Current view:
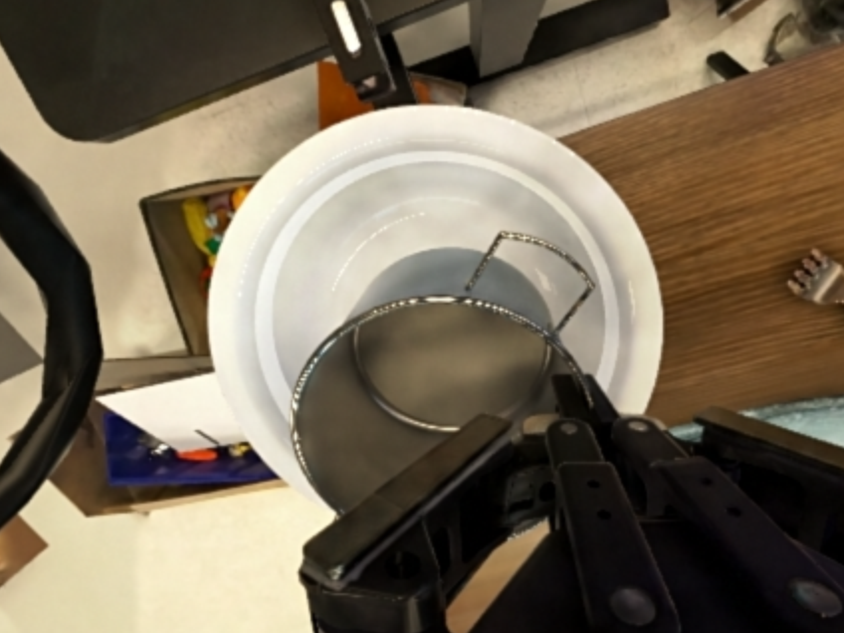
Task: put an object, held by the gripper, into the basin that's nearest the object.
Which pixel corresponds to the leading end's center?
(452, 347)
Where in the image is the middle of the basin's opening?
(434, 346)
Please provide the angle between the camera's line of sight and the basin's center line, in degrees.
20°
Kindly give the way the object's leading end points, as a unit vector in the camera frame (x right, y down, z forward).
[0.01, -0.40, 0.92]
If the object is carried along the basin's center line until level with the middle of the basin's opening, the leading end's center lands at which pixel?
(453, 339)
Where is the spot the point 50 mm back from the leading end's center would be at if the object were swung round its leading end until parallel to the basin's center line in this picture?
(446, 397)
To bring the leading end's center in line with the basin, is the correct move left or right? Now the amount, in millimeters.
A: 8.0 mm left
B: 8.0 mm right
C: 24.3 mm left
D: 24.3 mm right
A
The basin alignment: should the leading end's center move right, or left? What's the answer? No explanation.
Left
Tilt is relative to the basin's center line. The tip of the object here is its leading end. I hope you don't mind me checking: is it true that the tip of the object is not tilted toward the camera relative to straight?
No
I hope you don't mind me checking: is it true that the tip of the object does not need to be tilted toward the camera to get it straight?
Yes
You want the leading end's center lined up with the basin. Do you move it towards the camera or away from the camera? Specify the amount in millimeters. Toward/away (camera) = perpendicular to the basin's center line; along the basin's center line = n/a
Away, 4.9 mm
